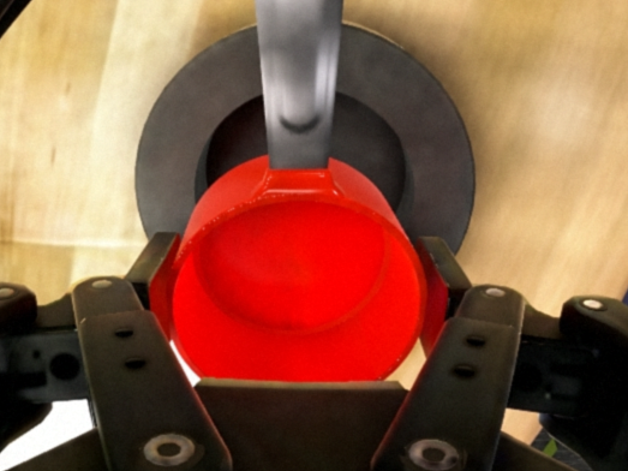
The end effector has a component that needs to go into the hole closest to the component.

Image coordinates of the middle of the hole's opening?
(304, 197)

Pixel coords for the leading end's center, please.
(292, 251)

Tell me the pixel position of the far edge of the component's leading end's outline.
(285, 336)

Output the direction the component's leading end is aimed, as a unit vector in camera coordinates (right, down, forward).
[-0.01, -0.43, 0.90]

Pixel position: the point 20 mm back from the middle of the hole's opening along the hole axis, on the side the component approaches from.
(302, 225)

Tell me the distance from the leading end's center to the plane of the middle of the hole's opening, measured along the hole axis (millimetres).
11 mm

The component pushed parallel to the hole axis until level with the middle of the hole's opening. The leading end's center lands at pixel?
(293, 234)

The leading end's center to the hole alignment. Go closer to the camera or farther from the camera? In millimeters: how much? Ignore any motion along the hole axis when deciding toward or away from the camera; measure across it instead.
Closer, 12 mm

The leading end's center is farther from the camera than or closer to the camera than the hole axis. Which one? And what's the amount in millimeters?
Farther, 12 mm

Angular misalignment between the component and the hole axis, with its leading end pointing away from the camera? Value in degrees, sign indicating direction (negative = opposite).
-1.4

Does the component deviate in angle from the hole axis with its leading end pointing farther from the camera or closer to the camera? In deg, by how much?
Closer, 1.4°

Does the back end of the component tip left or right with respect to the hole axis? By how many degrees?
Right, 4.9°

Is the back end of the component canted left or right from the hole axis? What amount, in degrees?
Right, 4.9°
